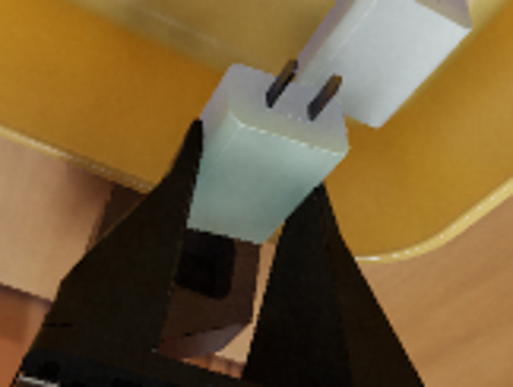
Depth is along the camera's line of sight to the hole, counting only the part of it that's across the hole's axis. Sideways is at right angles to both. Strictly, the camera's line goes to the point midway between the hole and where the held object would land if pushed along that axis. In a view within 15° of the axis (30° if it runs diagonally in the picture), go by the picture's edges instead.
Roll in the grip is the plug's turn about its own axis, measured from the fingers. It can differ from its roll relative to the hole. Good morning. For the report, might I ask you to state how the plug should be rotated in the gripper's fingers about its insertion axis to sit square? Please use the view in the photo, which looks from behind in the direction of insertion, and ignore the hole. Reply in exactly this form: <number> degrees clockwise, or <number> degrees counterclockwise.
8 degrees clockwise
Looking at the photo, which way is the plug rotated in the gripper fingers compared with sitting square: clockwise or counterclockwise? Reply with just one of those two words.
counterclockwise
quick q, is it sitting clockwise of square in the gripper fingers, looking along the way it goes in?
no
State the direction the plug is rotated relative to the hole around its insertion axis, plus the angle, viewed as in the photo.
counterclockwise, 10°
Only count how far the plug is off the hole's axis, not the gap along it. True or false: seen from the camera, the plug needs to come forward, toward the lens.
False
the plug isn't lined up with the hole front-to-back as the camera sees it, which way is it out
forward, toward the camera
